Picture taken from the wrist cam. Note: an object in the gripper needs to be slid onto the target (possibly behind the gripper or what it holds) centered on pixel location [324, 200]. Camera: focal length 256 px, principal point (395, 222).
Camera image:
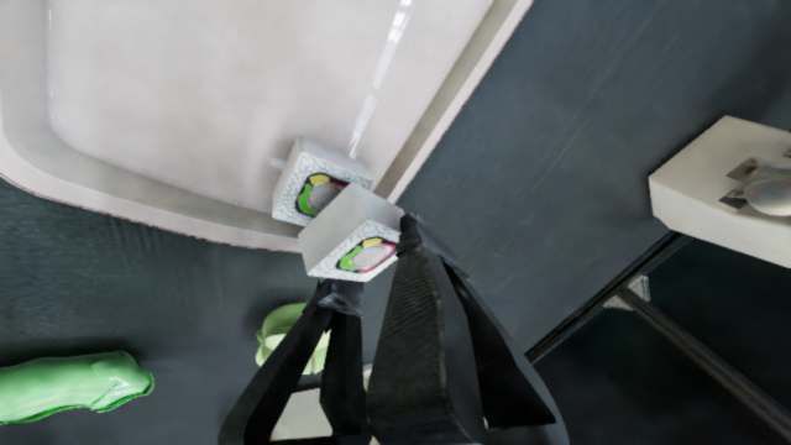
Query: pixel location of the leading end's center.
(353, 220)
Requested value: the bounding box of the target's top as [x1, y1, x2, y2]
[270, 150, 376, 237]
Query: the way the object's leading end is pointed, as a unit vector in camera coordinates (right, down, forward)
[-0.39, -0.75, 0.53]
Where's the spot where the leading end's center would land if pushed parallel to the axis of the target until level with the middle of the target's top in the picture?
(348, 207)
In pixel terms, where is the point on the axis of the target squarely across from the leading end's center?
(328, 213)
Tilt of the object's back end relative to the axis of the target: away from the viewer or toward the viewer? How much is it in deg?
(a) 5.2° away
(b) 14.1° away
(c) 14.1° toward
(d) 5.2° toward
b
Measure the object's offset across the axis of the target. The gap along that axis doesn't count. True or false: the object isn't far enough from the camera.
False
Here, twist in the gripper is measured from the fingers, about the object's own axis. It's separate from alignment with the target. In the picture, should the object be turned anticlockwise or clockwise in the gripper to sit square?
anticlockwise
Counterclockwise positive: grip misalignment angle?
-4.7°
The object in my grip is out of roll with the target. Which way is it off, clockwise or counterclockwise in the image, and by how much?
Clockwise, by 12.1°.
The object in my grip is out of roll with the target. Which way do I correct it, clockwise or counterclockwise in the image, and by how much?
Counterclockwise, by 12.1°.
